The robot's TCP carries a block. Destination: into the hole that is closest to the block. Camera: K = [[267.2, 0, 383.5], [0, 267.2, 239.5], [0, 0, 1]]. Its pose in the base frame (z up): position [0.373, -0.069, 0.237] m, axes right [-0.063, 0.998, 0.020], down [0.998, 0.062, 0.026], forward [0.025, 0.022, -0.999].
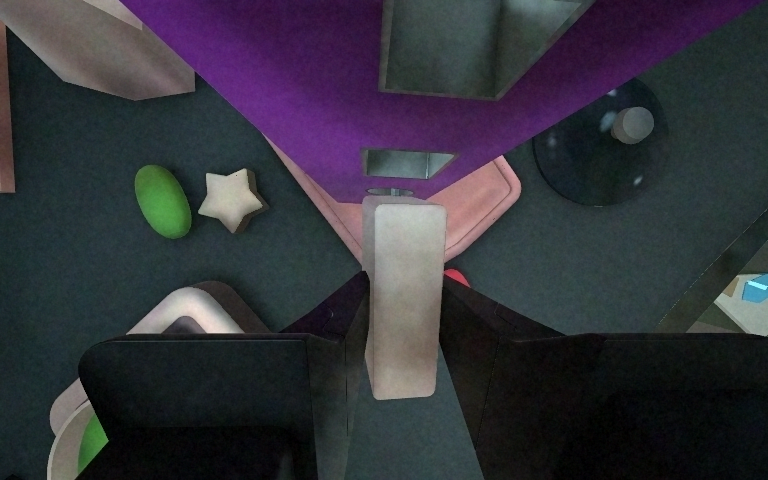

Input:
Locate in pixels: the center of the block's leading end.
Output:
(399, 198)
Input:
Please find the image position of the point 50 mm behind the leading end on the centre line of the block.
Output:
(394, 323)
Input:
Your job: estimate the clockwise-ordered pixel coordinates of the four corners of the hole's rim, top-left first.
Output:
(365, 148), (455, 154), (428, 179), (366, 175)
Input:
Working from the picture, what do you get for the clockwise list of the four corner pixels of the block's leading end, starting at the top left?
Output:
(362, 194), (415, 195), (448, 203), (376, 203)
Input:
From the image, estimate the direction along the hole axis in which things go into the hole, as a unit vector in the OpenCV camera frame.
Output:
[0.05, -1.00, -0.03]
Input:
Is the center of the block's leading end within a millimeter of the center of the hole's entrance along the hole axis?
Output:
No
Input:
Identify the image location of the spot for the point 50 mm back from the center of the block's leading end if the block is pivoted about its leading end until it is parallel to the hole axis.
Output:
(392, 336)
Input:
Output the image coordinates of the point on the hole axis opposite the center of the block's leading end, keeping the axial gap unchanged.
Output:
(401, 198)
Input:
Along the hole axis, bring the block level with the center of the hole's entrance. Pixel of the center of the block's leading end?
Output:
(401, 167)
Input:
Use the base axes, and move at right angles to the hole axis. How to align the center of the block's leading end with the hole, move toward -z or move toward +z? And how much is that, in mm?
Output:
+z, 1.6 mm
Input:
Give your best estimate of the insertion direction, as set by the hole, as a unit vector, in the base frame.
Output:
[-1.00, -0.01, 0.00]
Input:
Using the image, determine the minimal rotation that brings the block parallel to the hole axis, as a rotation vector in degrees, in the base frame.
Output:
[0, -12, -2]
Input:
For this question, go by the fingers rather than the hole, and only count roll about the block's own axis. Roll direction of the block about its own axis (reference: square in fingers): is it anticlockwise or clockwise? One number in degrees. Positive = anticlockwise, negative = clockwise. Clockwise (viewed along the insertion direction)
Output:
-9
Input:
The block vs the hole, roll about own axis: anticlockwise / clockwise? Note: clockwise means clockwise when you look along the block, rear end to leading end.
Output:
Clockwise
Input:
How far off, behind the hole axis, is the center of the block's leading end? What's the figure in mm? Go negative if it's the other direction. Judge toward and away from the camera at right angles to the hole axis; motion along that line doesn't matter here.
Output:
1.6
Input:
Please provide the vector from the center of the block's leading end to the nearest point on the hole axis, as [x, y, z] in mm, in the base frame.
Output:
[0.0, 0.5, 1.6]
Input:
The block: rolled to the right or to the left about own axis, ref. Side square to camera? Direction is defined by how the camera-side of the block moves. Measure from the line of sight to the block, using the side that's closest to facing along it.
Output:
Right
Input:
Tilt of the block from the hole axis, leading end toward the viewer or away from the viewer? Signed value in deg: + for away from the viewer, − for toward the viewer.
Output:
-12
